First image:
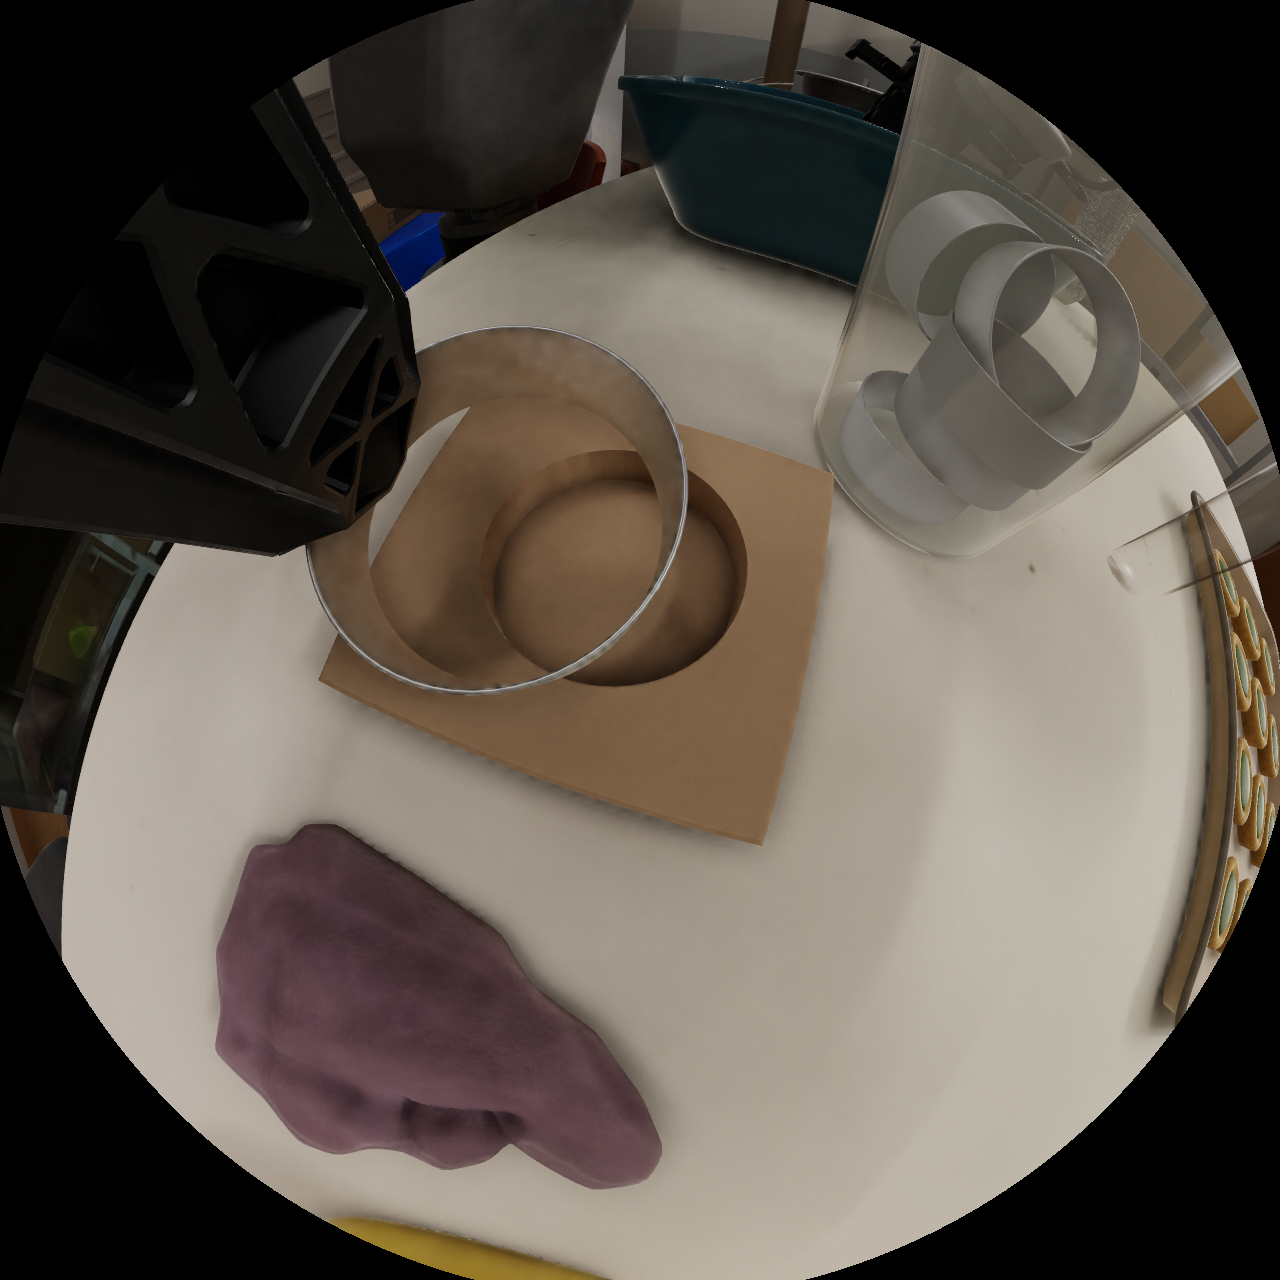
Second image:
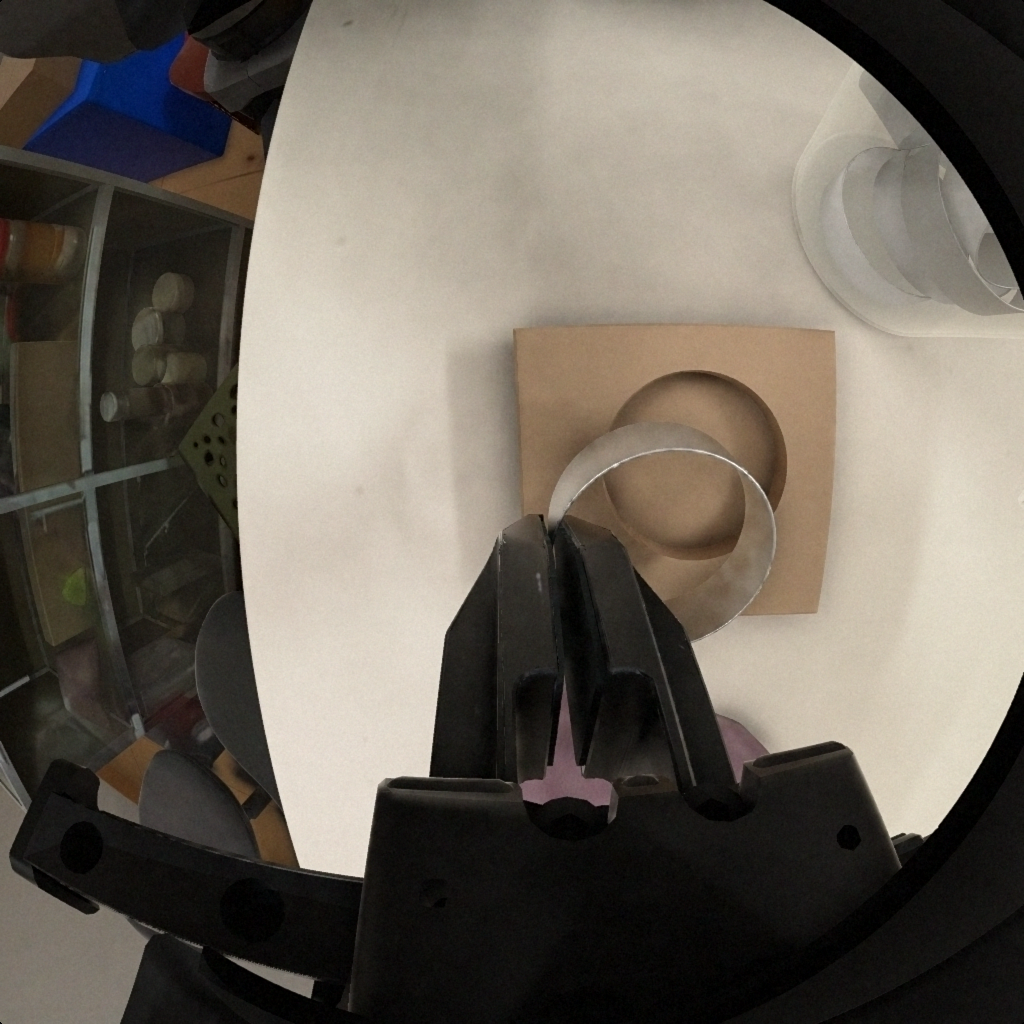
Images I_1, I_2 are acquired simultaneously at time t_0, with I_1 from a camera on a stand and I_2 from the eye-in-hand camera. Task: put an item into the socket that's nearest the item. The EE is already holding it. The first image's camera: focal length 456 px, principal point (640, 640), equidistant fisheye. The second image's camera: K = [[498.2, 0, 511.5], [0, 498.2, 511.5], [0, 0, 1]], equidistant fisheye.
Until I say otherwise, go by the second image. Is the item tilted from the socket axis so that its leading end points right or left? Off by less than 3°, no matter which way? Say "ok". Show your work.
Leading end at (651, 521)
10 mm back along its center line: (659, 543)
If it were straight, that would be at (654, 533)
The difference has a component of 6.1 px right
At about 4.68 px/mm, that's 6.1 / 4.68 = 1.3 mm
Its rear end leans asin(1.3 / 10) = 7° that way, so its leading end points left
Answer: left

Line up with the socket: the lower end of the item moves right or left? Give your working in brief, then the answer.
Leading end at (651, 521), socket at (697, 467)
Gap along the axis ≈ 17.3 mm
Pushed straight in, it lands at (646, 504)
Its miss has a component of 48.0 px left
Scale that way ≈ 3.77 px/mm
Offset = 48.0 / 3.77 = 12.7 mm
Answer: right

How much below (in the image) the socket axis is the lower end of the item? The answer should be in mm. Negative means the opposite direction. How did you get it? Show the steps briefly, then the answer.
Leading end at (651, 521), socket at (697, 467)
Gap along the axis ≈ 17.3 mm
Pushed straight in, it lands at (646, 504)
Its miss has a component of 39.7 px down in the image
Scale that way ≈ 3.8 px/mm
Offset = 39.7 / 3.8 = 10.4 mm
Answer: 10.4

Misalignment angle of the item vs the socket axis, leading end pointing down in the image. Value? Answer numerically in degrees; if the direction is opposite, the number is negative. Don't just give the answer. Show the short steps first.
Leading end at (651, 521)
10 mm back along its center line: (659, 543)
If it were straight, that would be at (654, 533)
The difference has a component of 10.0 px down in the image
At about 4.59 px/mm, that's 10.0 / 4.59 = 2.2 mm
Its rear end leans asin(2.2 / 10) = 13° that way, so its leading end points up in the image
Answer: -13
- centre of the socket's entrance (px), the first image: (613, 551)
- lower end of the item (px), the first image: (506, 526)
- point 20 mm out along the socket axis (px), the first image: (612, 485)
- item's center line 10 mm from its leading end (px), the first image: (491, 503)
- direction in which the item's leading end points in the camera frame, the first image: [-0.09, 0.06, 0.99]
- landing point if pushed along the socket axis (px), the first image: (527, 577)

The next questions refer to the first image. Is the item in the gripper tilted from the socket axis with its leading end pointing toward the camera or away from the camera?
away

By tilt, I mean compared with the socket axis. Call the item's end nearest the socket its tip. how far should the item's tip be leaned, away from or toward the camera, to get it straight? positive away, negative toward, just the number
-15°

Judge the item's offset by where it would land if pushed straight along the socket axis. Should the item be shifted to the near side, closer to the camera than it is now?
No
